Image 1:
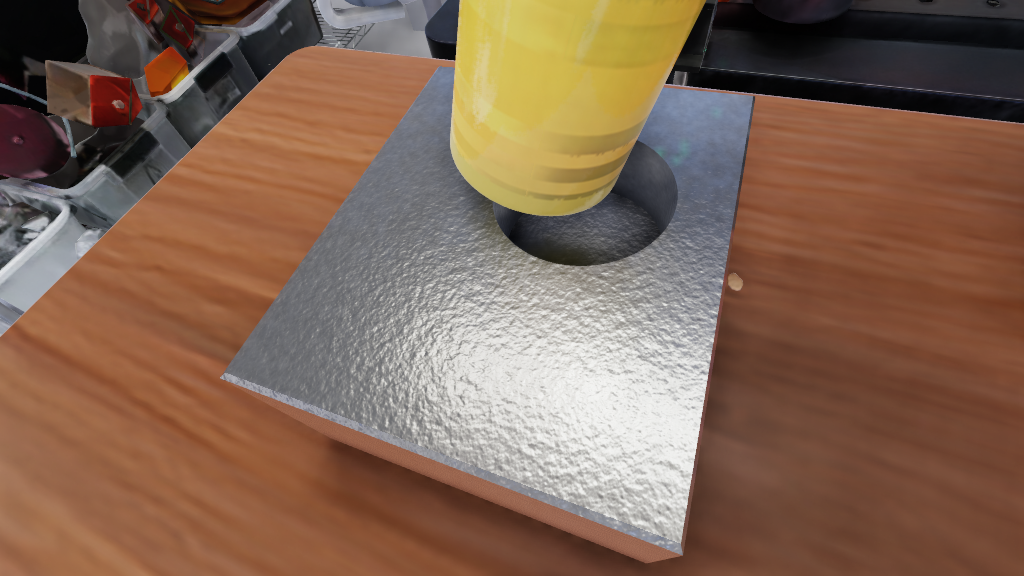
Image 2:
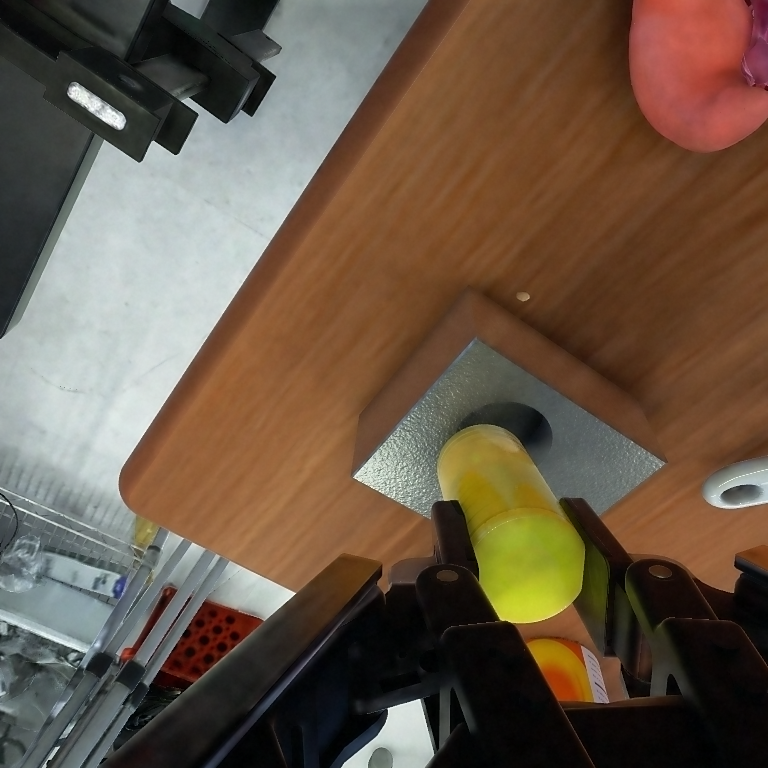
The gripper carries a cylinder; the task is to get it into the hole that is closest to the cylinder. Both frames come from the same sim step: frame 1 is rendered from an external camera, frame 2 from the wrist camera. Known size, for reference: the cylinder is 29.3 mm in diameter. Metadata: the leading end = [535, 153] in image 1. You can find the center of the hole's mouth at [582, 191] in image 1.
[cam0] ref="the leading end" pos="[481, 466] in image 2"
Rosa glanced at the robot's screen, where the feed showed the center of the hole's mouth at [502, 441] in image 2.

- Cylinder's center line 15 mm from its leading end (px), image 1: [556, 73]
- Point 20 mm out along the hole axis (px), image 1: [581, 88]
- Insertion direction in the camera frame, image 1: [0.14, 0.53, 0.84]
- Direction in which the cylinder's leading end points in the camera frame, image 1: [-0.17, 0.52, 0.83]
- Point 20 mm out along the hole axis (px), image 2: [509, 483]
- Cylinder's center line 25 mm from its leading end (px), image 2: [497, 501]
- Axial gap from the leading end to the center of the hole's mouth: 5.2 mm
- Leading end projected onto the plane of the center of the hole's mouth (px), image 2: [480, 455]
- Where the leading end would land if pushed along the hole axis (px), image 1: [537, 175]
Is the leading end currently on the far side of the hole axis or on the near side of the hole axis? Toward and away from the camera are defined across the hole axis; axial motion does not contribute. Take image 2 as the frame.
Far side
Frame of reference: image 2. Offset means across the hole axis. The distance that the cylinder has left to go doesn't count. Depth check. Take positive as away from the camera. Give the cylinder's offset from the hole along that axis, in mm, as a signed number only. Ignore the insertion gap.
+4.7
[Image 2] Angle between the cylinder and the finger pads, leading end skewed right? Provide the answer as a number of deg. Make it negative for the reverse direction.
-1
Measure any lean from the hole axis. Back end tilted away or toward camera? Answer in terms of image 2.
toward
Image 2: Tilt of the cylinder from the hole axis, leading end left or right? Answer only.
Left
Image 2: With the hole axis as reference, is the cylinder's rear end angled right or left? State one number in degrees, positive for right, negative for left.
8
